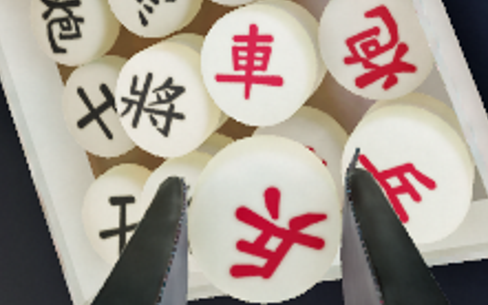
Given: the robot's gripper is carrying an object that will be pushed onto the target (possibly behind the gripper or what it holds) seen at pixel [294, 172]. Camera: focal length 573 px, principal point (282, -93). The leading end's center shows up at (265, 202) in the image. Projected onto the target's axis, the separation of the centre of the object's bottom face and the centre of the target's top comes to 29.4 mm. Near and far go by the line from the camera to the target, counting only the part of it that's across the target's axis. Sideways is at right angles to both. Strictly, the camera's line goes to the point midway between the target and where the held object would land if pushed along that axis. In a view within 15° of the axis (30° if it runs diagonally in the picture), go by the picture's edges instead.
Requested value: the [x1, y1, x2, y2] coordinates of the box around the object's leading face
[193, 132, 336, 272]
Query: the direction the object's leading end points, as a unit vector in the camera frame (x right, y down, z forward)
[-0.02, -0.04, 1.00]
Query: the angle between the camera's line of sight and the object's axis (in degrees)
29.2
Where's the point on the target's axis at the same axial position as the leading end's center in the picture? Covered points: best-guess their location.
(240, 248)
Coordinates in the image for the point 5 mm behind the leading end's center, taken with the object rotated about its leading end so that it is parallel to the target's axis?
(254, 217)
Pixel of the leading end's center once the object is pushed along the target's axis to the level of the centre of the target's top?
(315, 134)
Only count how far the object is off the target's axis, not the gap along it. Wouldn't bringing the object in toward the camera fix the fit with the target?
No
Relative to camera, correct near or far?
Far
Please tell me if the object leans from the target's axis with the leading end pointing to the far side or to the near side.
Far side
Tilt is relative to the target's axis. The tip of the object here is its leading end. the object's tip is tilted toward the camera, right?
no
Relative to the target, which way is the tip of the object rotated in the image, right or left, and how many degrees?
Left, 17.9 degrees
